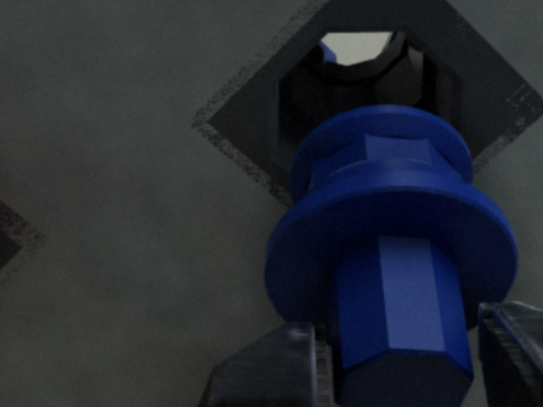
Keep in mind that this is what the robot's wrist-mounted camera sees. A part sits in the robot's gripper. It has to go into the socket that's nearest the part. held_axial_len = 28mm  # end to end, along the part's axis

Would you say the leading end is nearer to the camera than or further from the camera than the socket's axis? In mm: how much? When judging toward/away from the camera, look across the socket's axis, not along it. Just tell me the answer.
0.3 mm further
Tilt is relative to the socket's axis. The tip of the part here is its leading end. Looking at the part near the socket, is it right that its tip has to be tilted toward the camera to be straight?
No
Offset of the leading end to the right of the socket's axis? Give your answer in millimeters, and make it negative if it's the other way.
+0.7
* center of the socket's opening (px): (364, 117)
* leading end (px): (378, 160)
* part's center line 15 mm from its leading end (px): (391, 274)
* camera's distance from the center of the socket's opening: 12.6 cm
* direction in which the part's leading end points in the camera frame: [-0.05, -0.72, 0.69]
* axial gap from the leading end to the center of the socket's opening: 10.7 mm
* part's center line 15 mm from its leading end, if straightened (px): (391, 231)
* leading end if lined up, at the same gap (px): (371, 158)
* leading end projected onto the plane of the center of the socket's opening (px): (371, 118)
